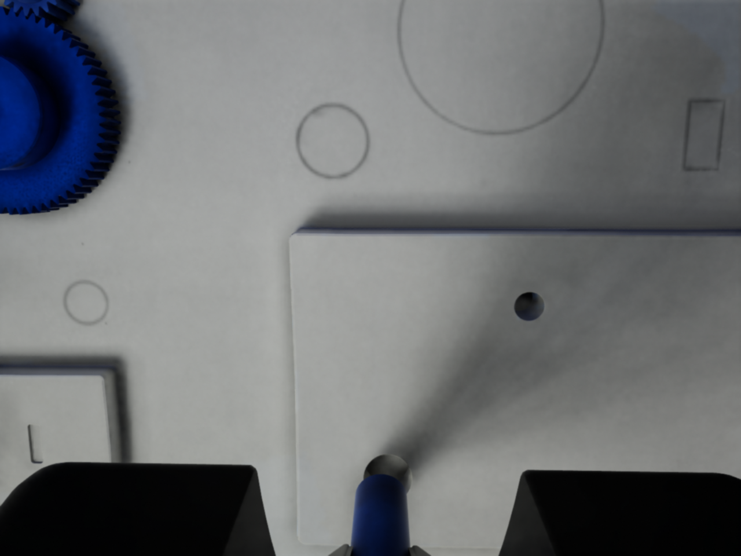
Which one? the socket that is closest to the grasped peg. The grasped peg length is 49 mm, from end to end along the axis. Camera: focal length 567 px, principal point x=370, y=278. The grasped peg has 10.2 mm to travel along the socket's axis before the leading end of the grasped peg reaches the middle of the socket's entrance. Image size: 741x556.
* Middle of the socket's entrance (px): x=386, y=478
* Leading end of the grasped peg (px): x=381, y=496
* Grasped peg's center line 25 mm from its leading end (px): x=380, y=547
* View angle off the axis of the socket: 29°
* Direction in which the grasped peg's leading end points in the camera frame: [0.02, -0.16, 0.99]
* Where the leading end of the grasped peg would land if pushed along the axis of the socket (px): x=381, y=479
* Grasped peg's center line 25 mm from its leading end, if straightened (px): x=380, y=547
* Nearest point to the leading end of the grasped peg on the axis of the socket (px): x=386, y=495
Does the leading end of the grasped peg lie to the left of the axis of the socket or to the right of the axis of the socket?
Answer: Left
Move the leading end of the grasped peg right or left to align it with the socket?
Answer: Right
